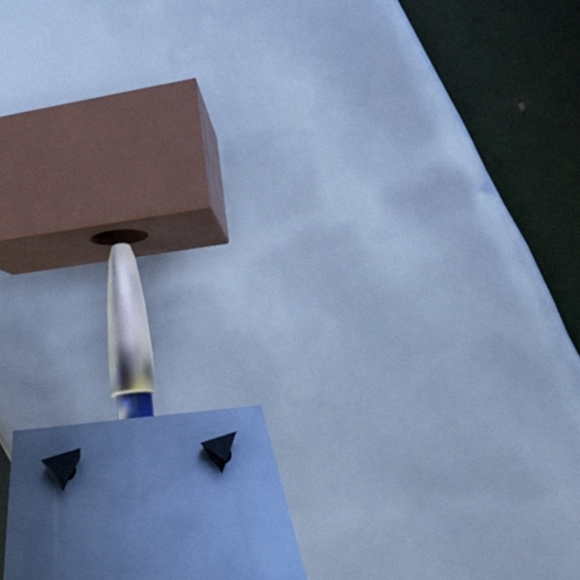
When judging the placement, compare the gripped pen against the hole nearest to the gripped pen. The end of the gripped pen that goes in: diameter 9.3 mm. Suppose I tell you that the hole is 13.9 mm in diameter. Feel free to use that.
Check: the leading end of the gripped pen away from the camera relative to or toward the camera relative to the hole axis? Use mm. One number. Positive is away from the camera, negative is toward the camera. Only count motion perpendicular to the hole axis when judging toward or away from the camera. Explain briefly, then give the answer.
Leading end at (120,245), hole at (119,237)
Gap along the axis ≈ 1.4 mm
Pushed straight in, it lands at (120,239)
Its miss has a component of 1.7 px away from the camera
Scale that way ≈ 1.11 px/mm
Offset = 1.7 / 1.11 = 1.5 mm
Answer: 1.5
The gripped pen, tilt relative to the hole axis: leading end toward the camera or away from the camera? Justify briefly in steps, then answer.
If it were straight, the gripped pen would be seen about 75° from end-on
It's seen about 68° from end-on
Its rear end leans 75 - 68 = 7° toward the camera, so its leading end points away from the camera
Answer: Away
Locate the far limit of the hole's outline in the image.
(119,245)
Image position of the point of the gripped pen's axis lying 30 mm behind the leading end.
(131,368)
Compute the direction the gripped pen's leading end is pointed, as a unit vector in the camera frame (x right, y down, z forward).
[-0.10, -0.95, 0.29]
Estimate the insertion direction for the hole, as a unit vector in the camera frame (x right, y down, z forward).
[-0.10, -0.98, 0.16]
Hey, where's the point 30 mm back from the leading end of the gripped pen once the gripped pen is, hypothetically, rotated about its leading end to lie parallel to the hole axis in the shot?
(131,370)
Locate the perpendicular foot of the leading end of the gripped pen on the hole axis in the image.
(119,243)
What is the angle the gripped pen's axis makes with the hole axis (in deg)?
8°
